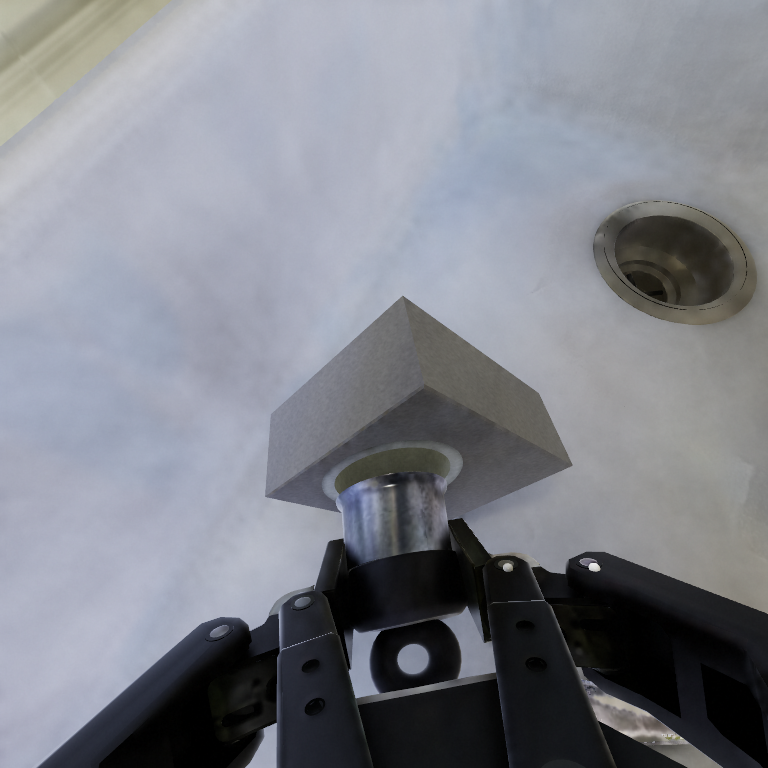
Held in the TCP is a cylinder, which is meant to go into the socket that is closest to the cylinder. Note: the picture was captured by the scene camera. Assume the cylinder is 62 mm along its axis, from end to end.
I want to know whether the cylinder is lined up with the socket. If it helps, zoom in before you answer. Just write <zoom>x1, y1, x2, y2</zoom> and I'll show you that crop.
<zoom>150, 350, 500, 700</zoom>
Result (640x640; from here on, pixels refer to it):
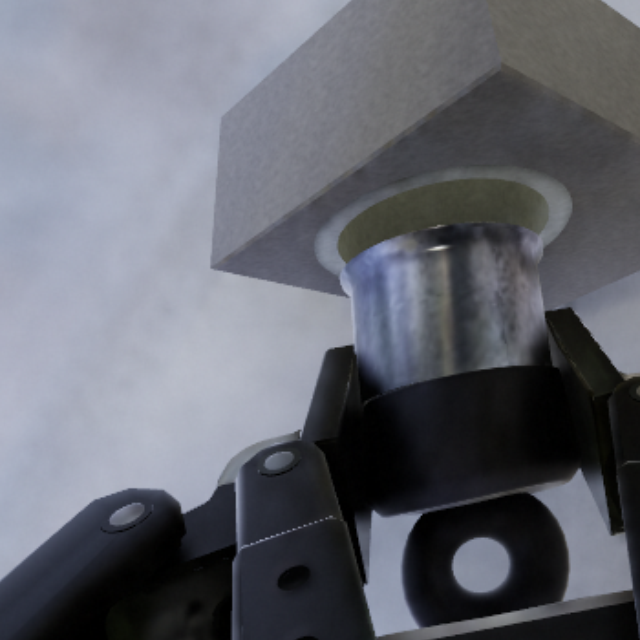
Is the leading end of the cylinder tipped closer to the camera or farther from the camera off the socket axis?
Closer
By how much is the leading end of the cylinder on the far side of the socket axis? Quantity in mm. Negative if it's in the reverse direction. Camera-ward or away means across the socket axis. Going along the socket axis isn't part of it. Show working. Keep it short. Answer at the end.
Leading end at (441, 264), socket at (444, 234)
Gap along the axis ≈ 3.5 mm
Pushed straight in, it lands at (439, 248)
Its miss has a component of 13.6 px farther from the camera
Scale that way ≈ 2.07 px/mm
Offset = 13.6 / 2.07 = 6.6 mm
Answer: 6.6
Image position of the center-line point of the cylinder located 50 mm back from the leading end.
(483, 561)
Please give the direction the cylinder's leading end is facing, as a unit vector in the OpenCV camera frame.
[-0.12, -0.81, 0.58]
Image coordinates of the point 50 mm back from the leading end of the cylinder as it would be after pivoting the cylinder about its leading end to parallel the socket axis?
(484, 560)
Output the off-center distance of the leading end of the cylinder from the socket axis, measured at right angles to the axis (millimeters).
6.7 mm
